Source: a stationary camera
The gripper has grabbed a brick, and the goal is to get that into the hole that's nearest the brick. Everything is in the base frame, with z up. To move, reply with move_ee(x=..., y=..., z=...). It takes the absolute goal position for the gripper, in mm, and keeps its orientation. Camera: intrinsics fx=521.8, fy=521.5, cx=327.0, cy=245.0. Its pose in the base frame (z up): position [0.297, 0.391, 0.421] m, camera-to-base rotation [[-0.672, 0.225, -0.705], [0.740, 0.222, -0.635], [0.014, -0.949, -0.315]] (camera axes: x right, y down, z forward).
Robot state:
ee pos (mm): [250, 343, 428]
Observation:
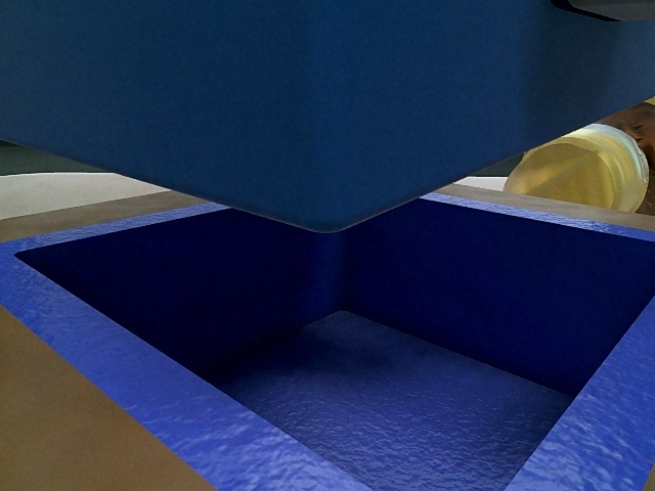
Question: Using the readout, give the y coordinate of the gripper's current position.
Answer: 343 mm
